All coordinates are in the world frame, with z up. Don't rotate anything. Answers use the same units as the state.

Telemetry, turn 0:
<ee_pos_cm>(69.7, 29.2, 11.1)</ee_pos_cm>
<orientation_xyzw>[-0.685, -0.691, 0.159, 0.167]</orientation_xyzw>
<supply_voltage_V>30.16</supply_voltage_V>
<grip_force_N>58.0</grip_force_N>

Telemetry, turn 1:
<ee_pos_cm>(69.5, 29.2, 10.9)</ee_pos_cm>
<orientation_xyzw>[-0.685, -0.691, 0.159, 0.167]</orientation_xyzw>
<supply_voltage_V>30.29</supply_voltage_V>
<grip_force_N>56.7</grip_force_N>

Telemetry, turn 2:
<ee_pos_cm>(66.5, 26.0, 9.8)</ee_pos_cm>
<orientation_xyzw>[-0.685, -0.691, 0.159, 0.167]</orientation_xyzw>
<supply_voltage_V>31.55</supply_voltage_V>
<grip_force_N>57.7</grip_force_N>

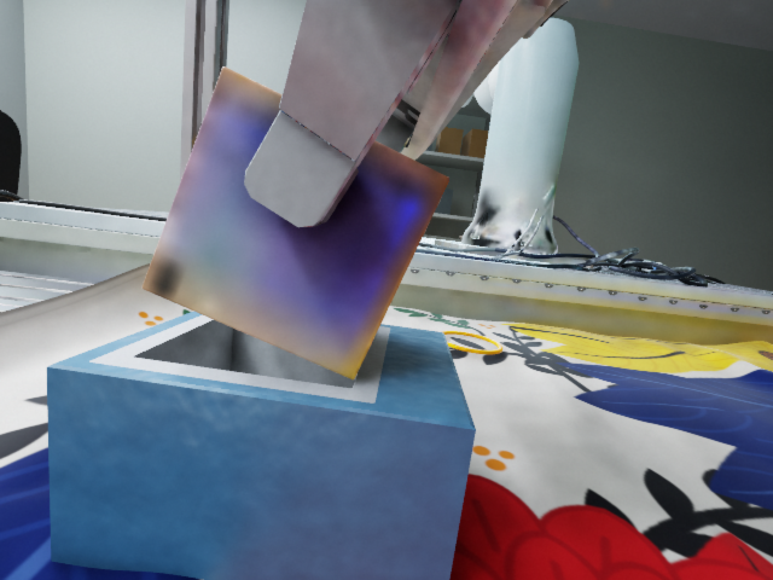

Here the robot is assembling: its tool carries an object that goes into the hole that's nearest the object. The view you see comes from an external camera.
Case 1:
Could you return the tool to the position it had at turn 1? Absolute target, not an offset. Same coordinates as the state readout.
(69.5, 29.2, 10.9)
